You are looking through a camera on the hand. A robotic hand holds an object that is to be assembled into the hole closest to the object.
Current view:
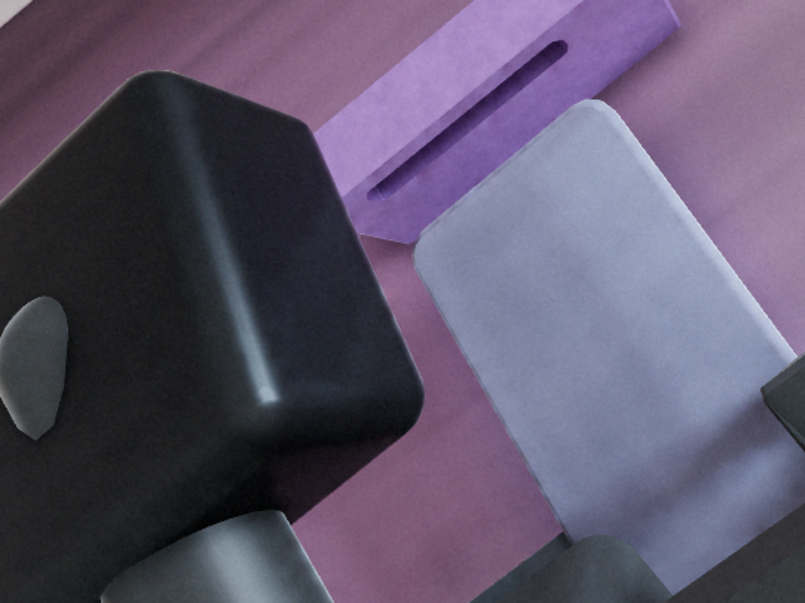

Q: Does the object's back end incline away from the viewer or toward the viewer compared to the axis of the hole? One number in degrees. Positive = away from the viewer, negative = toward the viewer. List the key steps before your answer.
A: If it were straight, the object would be seen about 64° from end-on
It's seen about 68° from end-on
Its back end leans 68 - 64 = 4° away from the viewer, so its leading end points toward the viewer
=> 4

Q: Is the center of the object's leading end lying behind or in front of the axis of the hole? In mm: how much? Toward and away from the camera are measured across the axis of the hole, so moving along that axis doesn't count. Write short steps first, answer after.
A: Leading end at (499, 169), hole at (467, 122)
Gap along the axis ≈ 18.2 mm
Pushed straight in, it lands at (468, 121)
Its miss has a component of 0.1 px toward the viewer
Scale that way ≈ 1.76 px/mm
Offset = 0.1 / 1.76 = 0.1 mm
=> 0.1 mm in front

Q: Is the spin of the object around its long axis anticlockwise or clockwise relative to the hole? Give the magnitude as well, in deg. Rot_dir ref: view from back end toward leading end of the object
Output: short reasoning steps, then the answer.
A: Across its leading end, its midline runs from (414, 239) to (587, 96)
Matched to the hole, that would run from (409, 239) to (590, 98)
So it's rolled about 5° anticlockwise
=> 5° anticlockwise

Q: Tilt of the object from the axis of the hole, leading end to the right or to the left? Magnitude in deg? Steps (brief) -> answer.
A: Leading end at (499, 169)
50 mm back along its center line: (597, 322)
If it were straight, that would be at (596, 320)
The difference has a component of 0.4 px to the right
At about 4.0 px/mm, that's 0.4 / 4.0 = 0.1 mm
Its back end leans asin(0.1 / 50) = 0° that way
=> 0°
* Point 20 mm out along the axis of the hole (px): (501, 175)
